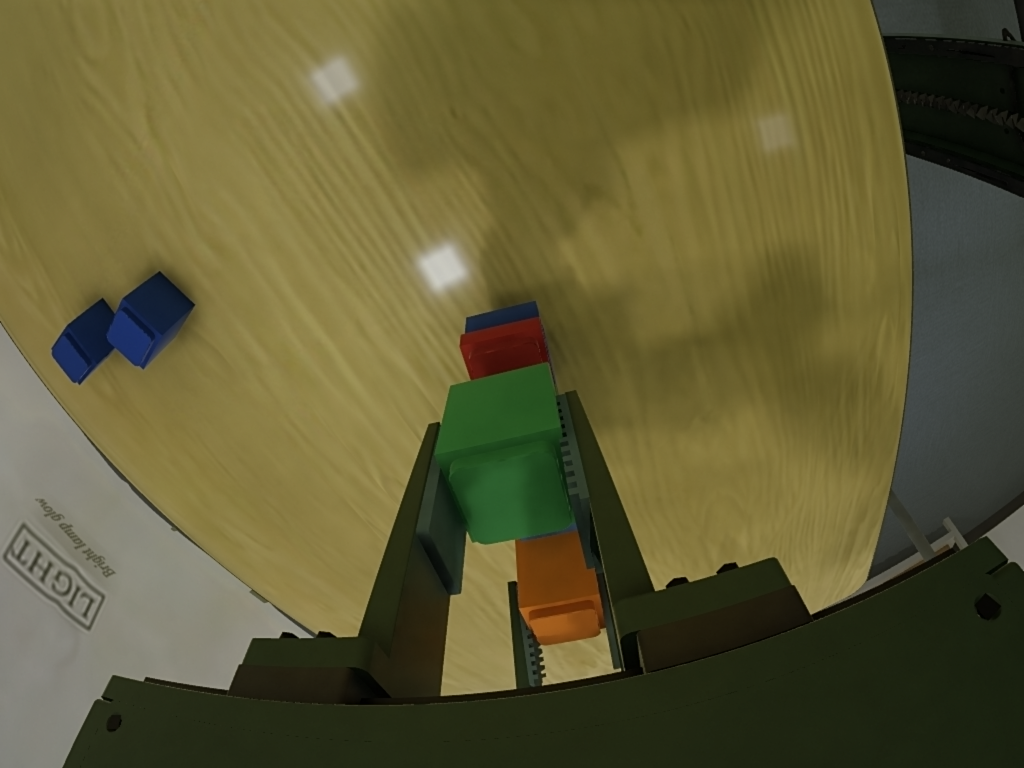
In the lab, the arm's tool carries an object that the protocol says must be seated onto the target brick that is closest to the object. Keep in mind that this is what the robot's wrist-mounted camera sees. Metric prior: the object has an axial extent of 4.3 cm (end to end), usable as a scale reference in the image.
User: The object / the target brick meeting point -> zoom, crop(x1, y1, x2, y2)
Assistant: crop(330, 270, 690, 630)
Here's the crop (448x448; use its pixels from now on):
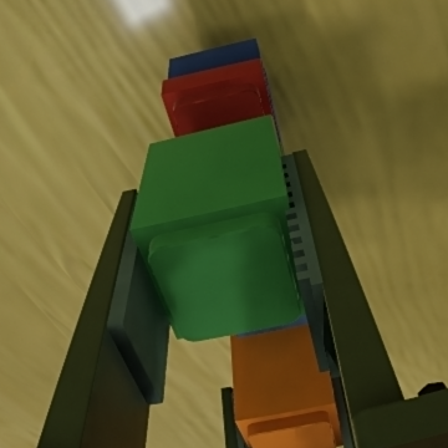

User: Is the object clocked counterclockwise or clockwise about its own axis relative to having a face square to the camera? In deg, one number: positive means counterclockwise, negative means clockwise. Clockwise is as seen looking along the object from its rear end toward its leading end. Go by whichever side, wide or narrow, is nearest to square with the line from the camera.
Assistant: 14

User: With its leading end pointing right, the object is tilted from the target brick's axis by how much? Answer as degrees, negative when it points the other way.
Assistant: 1

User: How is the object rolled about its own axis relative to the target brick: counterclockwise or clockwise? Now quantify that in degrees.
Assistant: 1° counterclockwise

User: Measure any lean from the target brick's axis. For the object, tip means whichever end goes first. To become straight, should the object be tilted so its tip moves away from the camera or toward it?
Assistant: It should be tilted so its tip moves toward the camera.

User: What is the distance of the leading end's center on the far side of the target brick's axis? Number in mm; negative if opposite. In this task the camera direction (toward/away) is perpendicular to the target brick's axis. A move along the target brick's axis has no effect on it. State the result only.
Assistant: -4.8

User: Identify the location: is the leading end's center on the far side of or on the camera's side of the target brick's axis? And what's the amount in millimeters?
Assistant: 4.8 mm to the camera's side

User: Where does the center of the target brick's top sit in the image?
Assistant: (223, 134)

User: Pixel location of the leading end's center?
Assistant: (225, 182)

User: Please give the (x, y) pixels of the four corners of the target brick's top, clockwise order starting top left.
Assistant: (169, 107), (257, 87), (274, 160), (193, 177)

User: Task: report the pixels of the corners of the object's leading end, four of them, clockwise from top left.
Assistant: (148, 143), (271, 113), (296, 217), (184, 242)

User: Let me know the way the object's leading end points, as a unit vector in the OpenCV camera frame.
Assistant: [-0.01, -0.44, 0.90]

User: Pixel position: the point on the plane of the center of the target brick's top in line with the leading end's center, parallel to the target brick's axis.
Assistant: (221, 121)

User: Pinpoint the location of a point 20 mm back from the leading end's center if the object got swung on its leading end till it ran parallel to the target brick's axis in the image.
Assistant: (228, 233)
